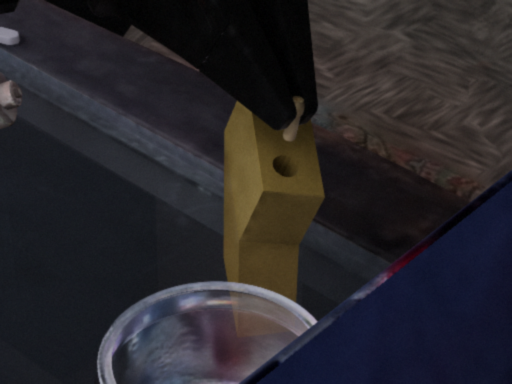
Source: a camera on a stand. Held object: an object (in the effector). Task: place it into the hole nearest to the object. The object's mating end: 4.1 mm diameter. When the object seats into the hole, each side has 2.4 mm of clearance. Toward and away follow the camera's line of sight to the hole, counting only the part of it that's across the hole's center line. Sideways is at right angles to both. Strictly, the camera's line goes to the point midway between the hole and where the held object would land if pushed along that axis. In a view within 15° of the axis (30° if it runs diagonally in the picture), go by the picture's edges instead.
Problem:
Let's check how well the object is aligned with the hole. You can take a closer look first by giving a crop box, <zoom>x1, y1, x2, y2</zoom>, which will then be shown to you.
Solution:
<zoom>190, 70, 340, 220</zoom>
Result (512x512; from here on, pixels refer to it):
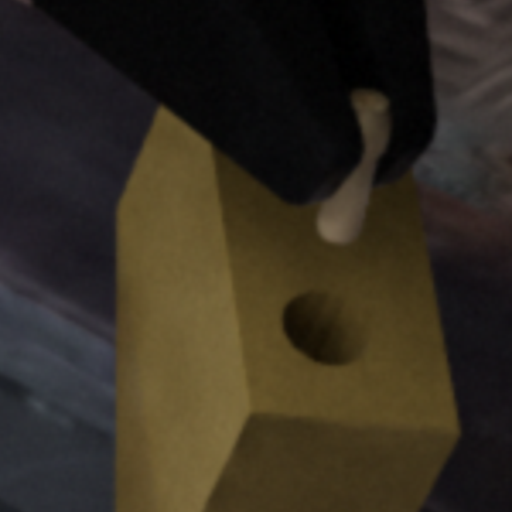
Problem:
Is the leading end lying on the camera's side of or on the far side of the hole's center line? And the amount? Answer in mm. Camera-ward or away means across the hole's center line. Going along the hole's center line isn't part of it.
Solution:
4 mm to the camera's side
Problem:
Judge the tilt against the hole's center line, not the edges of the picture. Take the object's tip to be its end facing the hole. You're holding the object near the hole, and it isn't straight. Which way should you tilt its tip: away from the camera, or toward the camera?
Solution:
away
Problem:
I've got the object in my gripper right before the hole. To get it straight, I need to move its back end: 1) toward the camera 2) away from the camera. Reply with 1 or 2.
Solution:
1
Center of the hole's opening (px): (326, 328)
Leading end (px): (337, 232)
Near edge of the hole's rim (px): (311, 360)
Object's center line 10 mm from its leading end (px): (357, 147)
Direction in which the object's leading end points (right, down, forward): [-0.17, 0.76, 0.63]
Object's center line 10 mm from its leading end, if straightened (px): (369, 165)
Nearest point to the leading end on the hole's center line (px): (380, 218)
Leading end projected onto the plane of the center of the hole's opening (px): (284, 342)
